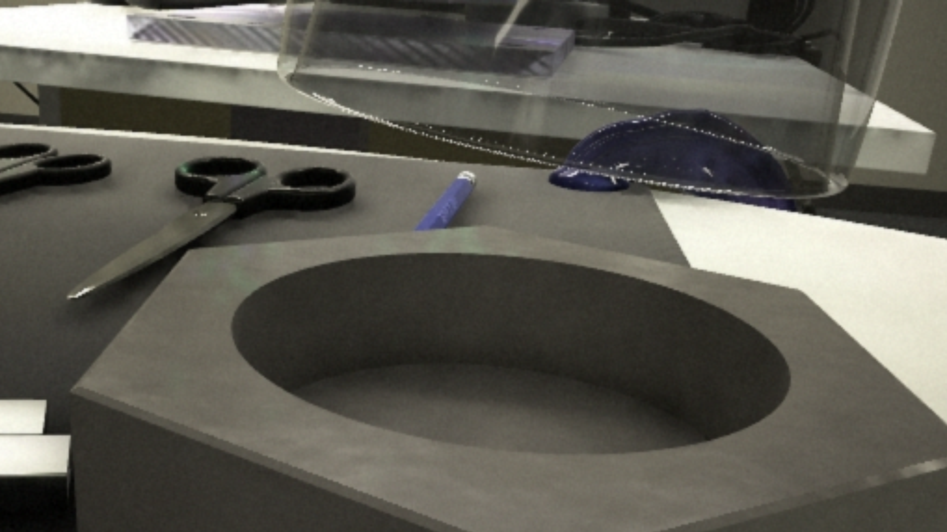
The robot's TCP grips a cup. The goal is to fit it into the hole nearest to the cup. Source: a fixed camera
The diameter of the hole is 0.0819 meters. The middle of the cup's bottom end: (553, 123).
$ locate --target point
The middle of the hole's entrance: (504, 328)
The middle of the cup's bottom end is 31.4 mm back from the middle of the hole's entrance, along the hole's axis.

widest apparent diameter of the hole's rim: 559 px
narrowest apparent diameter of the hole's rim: 193 px
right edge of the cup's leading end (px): (836, 179)
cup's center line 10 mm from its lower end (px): (570, 50)
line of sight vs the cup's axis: 83.6 degrees
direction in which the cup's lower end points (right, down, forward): [-0.17, 0.93, 0.34]
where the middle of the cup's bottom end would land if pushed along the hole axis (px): (529, 334)
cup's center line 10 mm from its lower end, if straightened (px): (561, 49)
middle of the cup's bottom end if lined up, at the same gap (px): (525, 119)

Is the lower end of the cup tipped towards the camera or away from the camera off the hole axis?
towards

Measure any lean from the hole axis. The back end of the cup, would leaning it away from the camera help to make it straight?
No

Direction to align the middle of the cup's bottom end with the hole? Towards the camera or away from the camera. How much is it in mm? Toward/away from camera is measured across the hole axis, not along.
away, 1 mm

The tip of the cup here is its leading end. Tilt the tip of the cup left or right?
Right

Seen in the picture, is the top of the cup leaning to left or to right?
right
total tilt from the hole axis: 7.0 degrees
